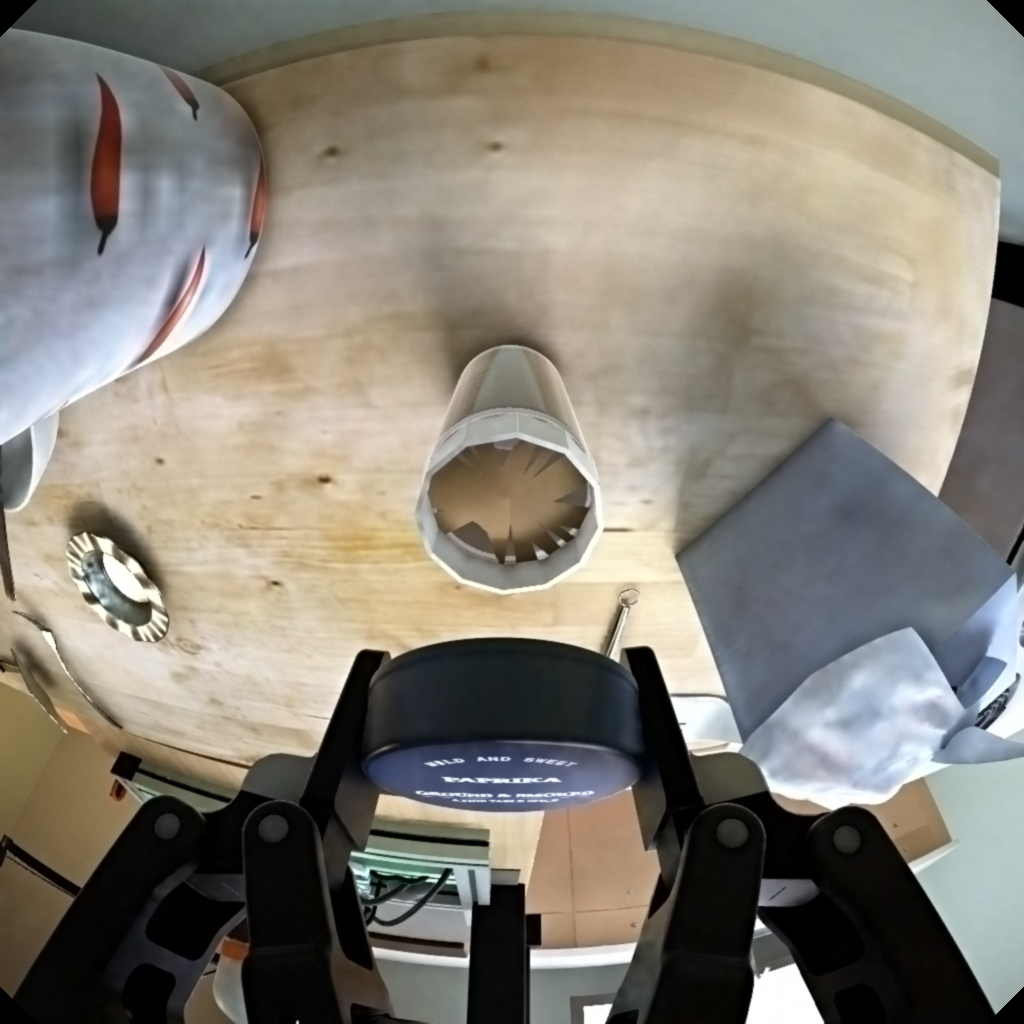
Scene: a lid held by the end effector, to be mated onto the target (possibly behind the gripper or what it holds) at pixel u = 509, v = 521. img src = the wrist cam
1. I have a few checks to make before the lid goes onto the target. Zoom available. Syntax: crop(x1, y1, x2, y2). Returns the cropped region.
crop(360, 350, 890, 880)
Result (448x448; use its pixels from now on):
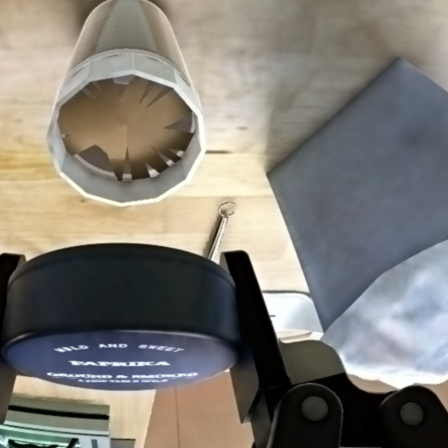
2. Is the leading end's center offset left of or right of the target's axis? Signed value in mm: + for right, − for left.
-0.2
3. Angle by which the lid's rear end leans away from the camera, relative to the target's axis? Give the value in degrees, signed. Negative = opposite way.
+11
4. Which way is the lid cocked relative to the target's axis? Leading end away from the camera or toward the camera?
toward
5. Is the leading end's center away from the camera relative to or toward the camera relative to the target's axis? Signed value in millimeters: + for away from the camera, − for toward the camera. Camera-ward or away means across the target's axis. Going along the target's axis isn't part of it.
+16.1
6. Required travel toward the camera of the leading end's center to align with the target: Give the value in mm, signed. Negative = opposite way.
+16.1
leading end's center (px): [121, 301]
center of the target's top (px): [126, 145]
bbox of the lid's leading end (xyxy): [8, 242, 235, 337]
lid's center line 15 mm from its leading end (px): [120, 363]
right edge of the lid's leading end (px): [232, 299]
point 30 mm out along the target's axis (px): [124, 217]
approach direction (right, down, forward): [0.01, -0.52, 0.85]
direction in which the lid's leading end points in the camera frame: [0.00, -0.68, 0.74]
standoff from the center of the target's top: 41.4 mm
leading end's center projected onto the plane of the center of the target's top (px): [124, 189]
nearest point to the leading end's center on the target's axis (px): [123, 255]
